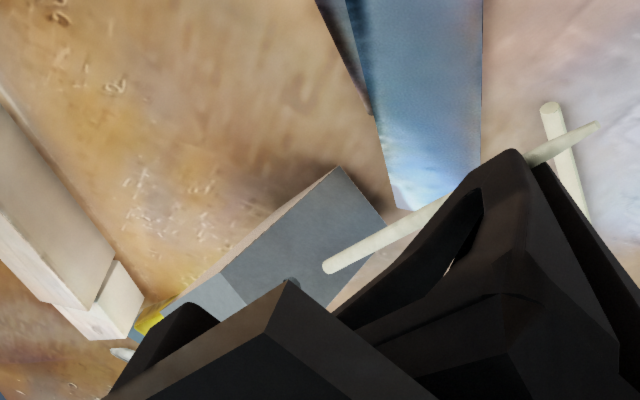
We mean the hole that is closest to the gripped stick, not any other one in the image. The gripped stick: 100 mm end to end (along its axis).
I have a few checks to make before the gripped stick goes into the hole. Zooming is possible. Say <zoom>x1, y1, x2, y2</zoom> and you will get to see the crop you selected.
<zoom>270, 190, 410, 330</zoom>
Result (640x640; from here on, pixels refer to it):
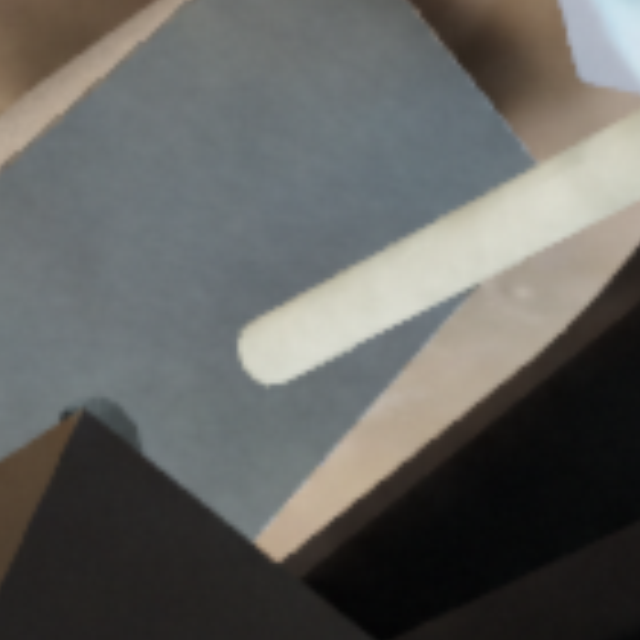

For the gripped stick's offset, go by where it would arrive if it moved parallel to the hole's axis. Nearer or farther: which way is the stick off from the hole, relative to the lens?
Farther

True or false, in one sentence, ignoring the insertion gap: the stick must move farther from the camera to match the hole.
False, it must not move farther from the camera.

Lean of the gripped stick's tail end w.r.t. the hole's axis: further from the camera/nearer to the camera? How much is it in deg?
0°
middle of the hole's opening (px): [99, 444]
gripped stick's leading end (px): [266, 352]
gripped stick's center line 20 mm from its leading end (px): [438, 260]
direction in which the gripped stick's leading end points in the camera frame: [-0.56, 0.38, 0.74]
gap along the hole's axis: 12.8 mm
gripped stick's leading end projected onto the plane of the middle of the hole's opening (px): [167, 405]
